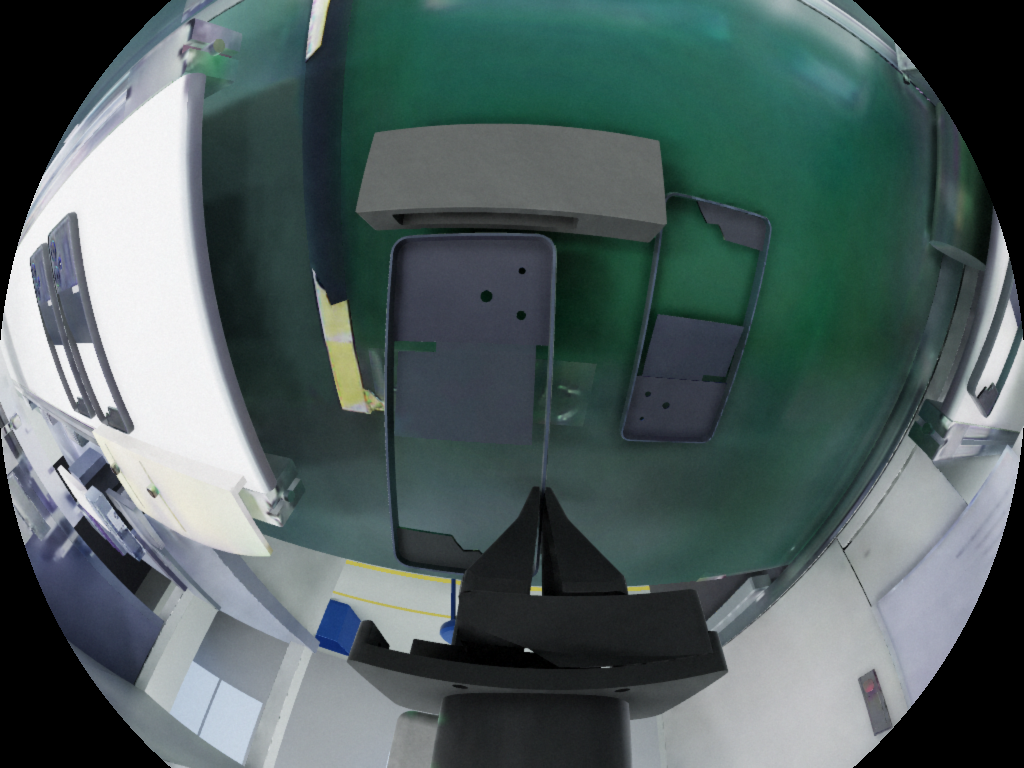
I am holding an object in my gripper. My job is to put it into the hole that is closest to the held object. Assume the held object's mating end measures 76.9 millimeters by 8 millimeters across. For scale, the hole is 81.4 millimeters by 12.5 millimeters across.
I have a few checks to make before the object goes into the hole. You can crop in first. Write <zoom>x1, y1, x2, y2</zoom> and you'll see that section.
<zoom>160, 30, 790, 660</zoom>
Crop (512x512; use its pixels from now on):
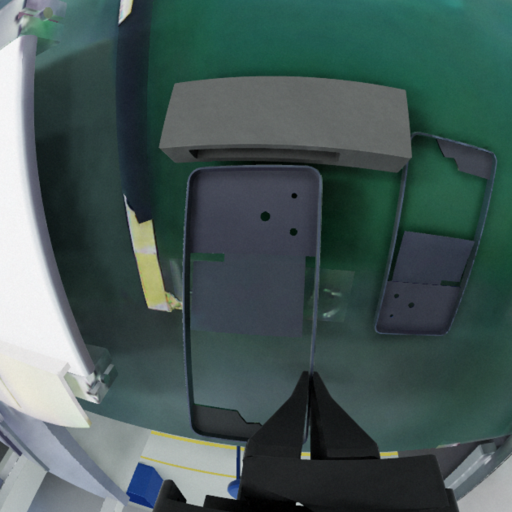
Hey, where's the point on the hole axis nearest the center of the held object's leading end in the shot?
(262, 160)
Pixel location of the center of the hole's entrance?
(262, 153)
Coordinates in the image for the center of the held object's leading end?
(254, 166)
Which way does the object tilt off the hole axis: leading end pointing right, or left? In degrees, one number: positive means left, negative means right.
2
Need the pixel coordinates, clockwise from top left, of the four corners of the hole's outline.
(187, 149), (340, 152), (337, 161), (195, 158)
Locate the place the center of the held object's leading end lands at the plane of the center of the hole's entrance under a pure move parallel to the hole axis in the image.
(254, 159)
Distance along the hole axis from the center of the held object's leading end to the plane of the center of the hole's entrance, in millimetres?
4 mm
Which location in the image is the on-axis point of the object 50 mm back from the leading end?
(249, 253)
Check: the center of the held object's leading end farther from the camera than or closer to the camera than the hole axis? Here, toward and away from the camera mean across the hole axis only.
farther
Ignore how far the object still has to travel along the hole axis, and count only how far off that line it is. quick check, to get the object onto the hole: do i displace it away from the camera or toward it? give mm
toward the camera, 10 mm
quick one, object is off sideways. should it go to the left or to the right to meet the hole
to the right
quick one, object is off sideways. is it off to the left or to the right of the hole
to the left
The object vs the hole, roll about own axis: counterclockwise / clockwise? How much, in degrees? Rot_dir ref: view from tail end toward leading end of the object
counterclockwise, 1°
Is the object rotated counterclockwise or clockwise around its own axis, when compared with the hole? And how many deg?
counterclockwise, 1°
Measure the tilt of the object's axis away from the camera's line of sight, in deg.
70°
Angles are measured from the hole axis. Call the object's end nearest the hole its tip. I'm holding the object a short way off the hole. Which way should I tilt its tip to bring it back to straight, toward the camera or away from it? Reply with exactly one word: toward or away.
away
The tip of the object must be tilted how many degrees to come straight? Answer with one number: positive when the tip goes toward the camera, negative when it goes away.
-2°
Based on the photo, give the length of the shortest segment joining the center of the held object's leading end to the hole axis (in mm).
11 mm
